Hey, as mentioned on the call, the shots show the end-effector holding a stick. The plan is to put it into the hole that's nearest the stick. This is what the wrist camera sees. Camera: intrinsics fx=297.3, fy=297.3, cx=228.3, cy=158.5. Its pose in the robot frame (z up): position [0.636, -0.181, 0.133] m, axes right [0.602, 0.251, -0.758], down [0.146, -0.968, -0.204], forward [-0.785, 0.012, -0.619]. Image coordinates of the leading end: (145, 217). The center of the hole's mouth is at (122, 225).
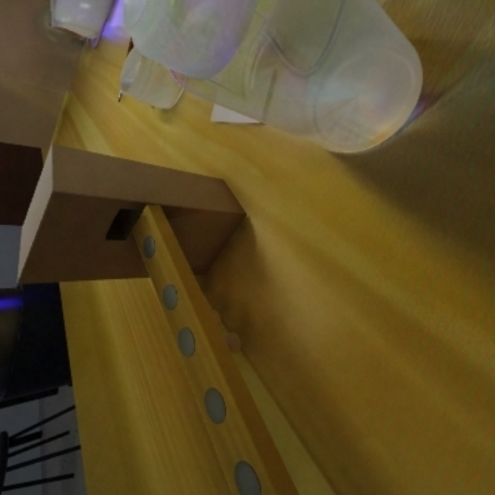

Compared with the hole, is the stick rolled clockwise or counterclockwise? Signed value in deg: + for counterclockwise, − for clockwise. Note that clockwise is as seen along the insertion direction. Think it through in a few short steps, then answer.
Across its leading end, its midline runs from (138, 217) to (152, 217)
Matched to the hole, that would run from (138, 217) to (152, 216)
So it's rolled about 1° clockwise
Answer: -1
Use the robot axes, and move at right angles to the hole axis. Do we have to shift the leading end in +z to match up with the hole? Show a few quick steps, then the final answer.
Move right ≈ -11.4 mm, along [0.24, 0.48, -0.84]
Move away from the camera ≈ 3.7 mm, along [-0.38, -0.76, -0.54]
z: -11.4 × -0.84 + 3.7 × -0.54 = 7.6 mm
Answer: Yes
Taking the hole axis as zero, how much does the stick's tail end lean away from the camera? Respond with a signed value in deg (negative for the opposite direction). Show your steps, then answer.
Leading end at (145, 217)
50 mm back along its center line: (186, 312)
If it were straight, that would be at (176, 310)
The difference has a component of 8.1 px away from the camera
At about 1.24 px/mm, that's 8.1 / 1.24 = 6.5 mm
Its tail end leans asin(6.5 / 50) = 7° that way, so its leading end points toward the camera
Answer: 7
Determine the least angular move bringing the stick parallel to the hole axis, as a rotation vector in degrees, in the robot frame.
[-3, -7, 4]
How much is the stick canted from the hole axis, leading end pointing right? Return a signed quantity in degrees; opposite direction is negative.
-4
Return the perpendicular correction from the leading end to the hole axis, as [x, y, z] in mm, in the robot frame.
[-4.1, -8.2, 7.6]
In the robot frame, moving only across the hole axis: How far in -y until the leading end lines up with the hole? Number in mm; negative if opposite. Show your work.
Move right ≈ -11.4 mm, along [0.24, 0.48, -0.84]
Move away from the camera ≈ 3.7 mm, along [-0.38, -0.76, -0.54]
y: -11.4 × 0.48 + 3.7 × -0.76 = -8.3 mm
Answer: 8.3
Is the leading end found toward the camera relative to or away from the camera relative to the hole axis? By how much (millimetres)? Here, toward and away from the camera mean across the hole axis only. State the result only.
Toward, 3.7 mm
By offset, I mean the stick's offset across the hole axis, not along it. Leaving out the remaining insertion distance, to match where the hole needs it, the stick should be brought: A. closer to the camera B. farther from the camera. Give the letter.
B
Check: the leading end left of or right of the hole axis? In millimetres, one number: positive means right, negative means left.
11.4
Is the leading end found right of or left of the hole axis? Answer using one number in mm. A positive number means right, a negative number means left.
11.4
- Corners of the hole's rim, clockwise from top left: (119, 208), (141, 210), (125, 240), (103, 239)
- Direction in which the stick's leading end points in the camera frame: [-0.49, -0.64, 0.59]
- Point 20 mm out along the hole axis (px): (130, 257)
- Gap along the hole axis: 3.0 mm
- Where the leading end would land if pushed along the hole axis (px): (144, 212)
